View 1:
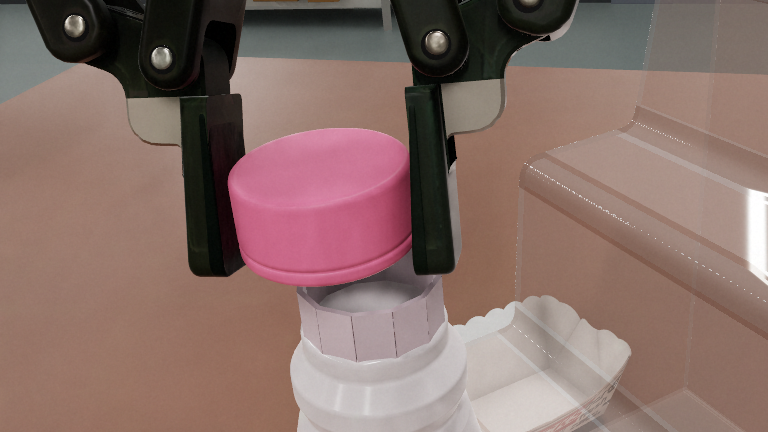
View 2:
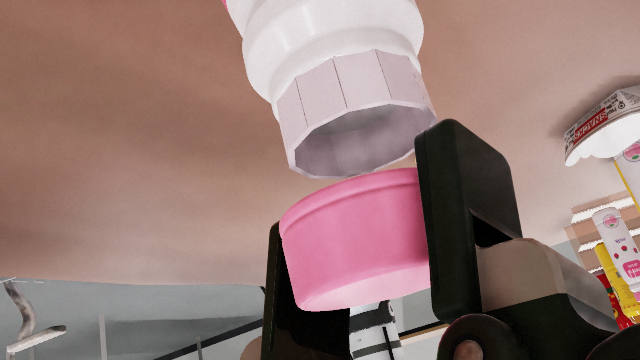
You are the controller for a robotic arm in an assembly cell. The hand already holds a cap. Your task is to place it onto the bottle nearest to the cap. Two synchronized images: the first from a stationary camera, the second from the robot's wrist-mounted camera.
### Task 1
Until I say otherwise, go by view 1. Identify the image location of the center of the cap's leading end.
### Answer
(330, 239)
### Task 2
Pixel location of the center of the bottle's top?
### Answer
(368, 273)
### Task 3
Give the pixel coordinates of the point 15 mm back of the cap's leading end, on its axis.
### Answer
(321, 179)
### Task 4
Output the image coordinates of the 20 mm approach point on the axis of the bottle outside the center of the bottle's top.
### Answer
(359, 196)
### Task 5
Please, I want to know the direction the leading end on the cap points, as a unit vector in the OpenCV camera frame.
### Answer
[0.11, 0.88, 0.47]
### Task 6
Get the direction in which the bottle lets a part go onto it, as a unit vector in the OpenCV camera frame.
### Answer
[0.09, 0.88, 0.47]
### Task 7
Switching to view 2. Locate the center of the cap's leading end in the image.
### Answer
(364, 205)
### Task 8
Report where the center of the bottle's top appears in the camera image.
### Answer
(362, 144)
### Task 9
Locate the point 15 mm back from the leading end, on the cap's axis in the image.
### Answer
(382, 269)
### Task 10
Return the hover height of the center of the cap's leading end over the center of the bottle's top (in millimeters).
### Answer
11 mm
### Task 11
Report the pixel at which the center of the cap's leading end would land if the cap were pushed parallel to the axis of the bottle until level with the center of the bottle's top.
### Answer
(351, 161)
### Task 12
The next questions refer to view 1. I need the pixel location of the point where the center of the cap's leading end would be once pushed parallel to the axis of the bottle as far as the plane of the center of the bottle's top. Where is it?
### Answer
(336, 282)
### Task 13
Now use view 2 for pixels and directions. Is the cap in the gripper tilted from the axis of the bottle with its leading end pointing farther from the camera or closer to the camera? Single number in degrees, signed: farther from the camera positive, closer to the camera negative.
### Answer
-0.8
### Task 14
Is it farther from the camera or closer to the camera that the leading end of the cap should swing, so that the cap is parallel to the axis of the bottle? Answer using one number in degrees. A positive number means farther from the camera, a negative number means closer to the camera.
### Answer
0.8
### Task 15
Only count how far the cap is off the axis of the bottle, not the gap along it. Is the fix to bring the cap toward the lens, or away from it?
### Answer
Toward the lens, 7 mm.
